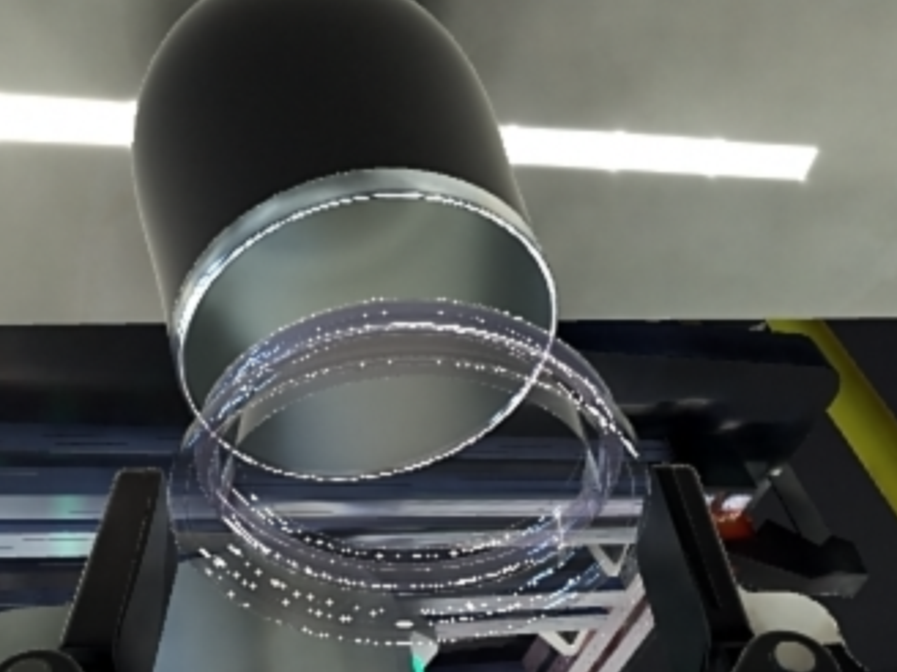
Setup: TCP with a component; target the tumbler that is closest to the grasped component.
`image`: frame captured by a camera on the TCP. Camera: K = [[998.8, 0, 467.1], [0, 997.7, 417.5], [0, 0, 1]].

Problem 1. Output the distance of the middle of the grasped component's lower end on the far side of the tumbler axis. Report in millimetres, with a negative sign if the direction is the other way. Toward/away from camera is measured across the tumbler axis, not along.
-9
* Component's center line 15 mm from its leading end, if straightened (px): (431, 512)
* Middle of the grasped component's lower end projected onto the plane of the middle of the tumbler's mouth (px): (374, 321)
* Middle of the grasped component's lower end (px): (411, 446)
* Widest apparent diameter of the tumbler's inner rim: 369 px
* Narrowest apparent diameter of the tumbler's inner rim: 266 px
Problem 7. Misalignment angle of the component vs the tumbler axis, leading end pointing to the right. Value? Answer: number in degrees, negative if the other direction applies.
12
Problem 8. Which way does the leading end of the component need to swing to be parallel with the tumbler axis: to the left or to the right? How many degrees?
Left, 12 degrees
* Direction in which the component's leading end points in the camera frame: [-0.05, -0.74, 0.67]
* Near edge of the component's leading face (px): (369, 297)
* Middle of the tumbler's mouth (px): (375, 354)
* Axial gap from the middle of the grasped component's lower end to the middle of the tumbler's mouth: 34 mm
